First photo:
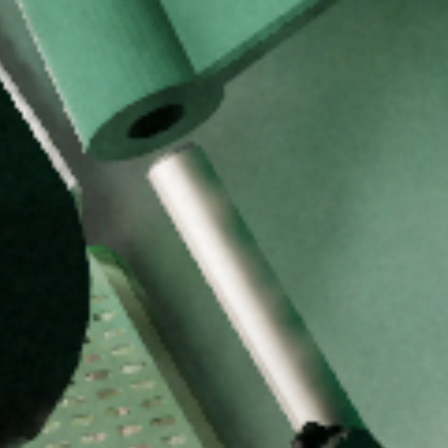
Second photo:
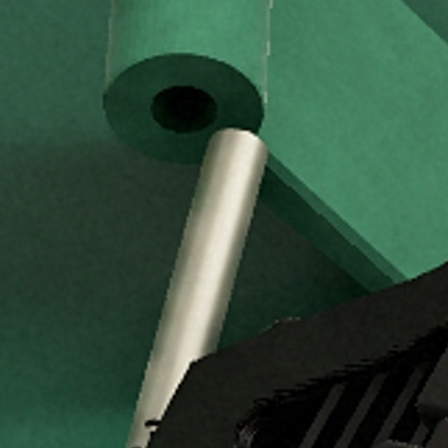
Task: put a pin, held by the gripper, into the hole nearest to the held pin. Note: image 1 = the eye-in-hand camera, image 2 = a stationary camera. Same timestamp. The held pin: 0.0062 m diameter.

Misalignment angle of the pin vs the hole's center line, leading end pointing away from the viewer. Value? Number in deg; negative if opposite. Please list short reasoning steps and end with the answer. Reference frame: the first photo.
If it were straight, the pin would be seen about 70° from end-on
It's seen about 81° from end-on
Its tail end leans 81 - 70 = 11° away from the viewer, so its leading end points toward the viewer
Answer: -11
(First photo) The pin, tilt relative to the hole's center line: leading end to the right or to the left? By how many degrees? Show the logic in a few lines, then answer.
Leading end at (171, 155)
20 mm back along its center line: (271, 327)
If it were straight, that would be at (257, 329)
The difference has a component of 12.8 px to the right
At about 10.16 px/mm, that's 12.8 / 10.16 = 1.3 mm
Its tail end leans asin(1.3 / 20) = 4° that way, so its leading end points to the left
Answer: 4° left
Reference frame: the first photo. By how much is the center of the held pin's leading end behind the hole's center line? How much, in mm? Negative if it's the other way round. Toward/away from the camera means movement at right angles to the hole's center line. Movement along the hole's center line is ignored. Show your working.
The first photo: leading end at (171, 155), hole at (156, 122)
The second photo: leading end at (239, 144), hole at (184, 109)
Let g be the gap along the axis, d the offset away from the first photo's camera, and s the offset to the right in the first photo
s ≈ -0.2 mm
In the first photo it looks 3.7 mm out along the axis: 0.93 g + 0.36 d = 3.7
In the second photo it looks 5.8 mm across the axis (right is positive): -0.95 d + 0.3 s = 5.8
Solving: g = 6.4 mm, d = -6.2 mm
Answer: -6.2
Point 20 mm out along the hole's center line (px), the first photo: (237, 286)
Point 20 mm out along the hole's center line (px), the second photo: (174, 252)
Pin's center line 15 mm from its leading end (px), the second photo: (208, 260)
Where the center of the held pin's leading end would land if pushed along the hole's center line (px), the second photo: (242, 99)
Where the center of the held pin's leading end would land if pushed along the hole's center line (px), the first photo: (145, 103)
